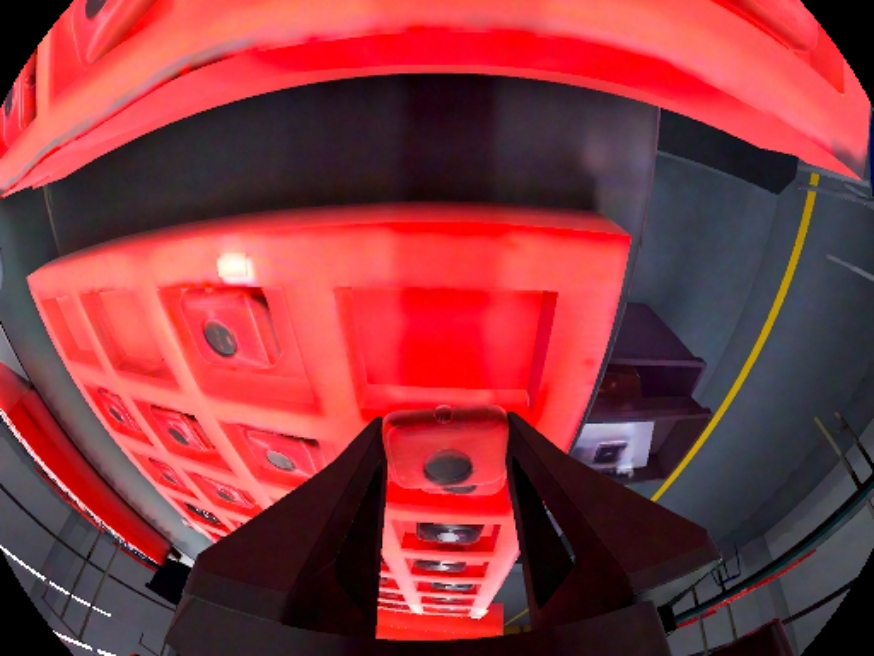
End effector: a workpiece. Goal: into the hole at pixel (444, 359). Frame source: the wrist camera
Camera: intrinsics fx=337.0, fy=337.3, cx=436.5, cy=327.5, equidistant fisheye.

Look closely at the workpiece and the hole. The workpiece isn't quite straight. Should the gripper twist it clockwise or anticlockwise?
clockwise
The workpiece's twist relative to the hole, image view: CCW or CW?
CCW
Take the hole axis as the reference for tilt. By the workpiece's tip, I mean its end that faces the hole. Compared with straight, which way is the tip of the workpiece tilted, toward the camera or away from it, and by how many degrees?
Away from the camera, 5.7°
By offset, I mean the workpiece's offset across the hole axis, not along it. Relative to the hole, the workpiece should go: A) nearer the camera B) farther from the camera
A
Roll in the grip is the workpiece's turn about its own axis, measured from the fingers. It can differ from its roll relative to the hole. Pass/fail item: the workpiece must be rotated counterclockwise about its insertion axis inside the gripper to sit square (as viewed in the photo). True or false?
False
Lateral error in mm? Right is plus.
2.8 mm
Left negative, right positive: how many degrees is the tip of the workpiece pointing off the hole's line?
-5.1°
